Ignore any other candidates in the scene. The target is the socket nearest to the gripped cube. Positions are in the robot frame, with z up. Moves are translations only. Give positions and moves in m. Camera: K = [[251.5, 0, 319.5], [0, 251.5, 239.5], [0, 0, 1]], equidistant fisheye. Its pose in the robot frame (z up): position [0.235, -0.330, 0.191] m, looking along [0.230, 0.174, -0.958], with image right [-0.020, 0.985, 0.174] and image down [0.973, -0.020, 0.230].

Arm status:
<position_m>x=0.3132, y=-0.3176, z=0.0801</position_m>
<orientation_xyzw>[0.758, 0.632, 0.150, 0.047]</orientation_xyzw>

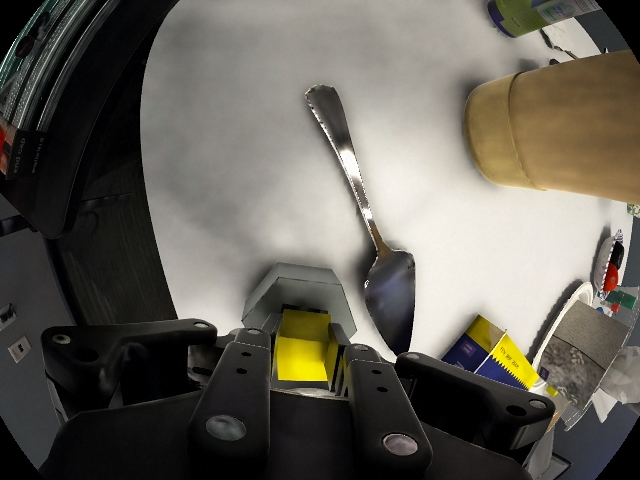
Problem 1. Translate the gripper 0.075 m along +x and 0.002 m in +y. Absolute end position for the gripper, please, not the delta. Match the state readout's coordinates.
x=0.3882, y=-0.3156, z=0.0801

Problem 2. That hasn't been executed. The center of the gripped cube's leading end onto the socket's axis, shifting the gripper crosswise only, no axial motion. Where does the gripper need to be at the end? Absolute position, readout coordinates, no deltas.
x=0.3127, y=-0.3206, z=0.0801
